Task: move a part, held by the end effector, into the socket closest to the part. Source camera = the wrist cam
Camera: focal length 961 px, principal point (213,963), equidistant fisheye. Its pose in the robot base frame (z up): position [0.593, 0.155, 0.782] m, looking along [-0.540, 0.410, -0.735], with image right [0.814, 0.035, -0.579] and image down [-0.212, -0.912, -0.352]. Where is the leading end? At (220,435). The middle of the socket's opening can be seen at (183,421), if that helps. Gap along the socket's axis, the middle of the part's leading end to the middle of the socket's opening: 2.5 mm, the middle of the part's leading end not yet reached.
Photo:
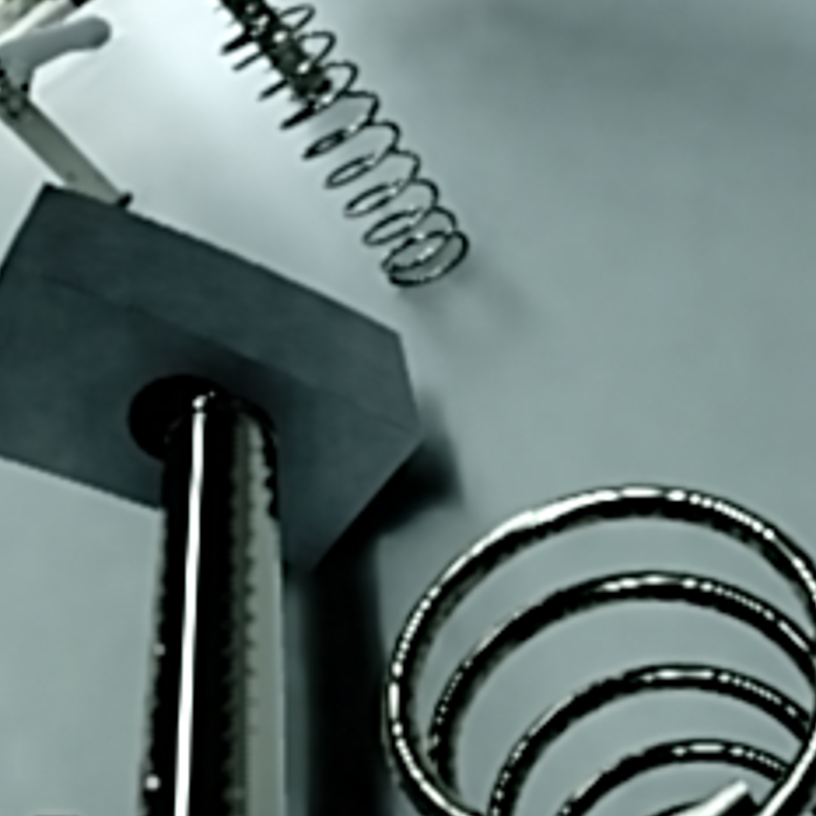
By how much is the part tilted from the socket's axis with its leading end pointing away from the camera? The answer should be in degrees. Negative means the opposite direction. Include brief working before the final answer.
If it were straight, the part would be seen about 34° from end-on
It's seen about 37° from end-on
Its rear end leans 37 - 34 = 3° away from the camera, so its leading end points towards the camera
So: -3
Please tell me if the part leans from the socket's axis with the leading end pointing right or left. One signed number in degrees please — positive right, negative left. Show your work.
Leading end at (220,435)
30 mm back along its center line: (214,633)
If it were straight, that would be at (210,624)
The difference has a component of 5.2 px right
At about 11.27 px/mm, that's 5.2 / 11.27 = 0.5 mm
Its rear end leans asin(0.5 / 30) = 1° that way, so its leading end points left
So: -1
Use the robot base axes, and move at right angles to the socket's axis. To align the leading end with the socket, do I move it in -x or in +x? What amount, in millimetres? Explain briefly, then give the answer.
Move right ≈ -4.2 mm, along [0.77, 0.00, -0.64]
Move away from the camera ≈ 0.2 mm, along [-0.64, 0.00, -0.77]
x: -4.2 × 0.77 + 0.2 × -0.64 = -3.4 mm
So: -x, 3.4 mm
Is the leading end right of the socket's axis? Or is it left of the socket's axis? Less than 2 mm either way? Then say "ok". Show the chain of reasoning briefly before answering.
Leading end at (220,435), socket at (183,421)
Gap along the axis ≈ 2.5 mm
Pushed straight in, it lands at (221,422)
Its miss has a component of 38.0 px right
Scale that way ≈ 9.07 px/mm
Offset = 38.0 / 9.07 = 4.2 mm
So: Right
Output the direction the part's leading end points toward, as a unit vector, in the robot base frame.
[0.02, 1.00, 0.04]
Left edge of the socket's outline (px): (127,418)
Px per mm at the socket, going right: 9.1
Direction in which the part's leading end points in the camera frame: [0.02, -0.93, 0.37]
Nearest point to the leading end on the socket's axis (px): (182,433)
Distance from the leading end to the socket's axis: 4.2 mm
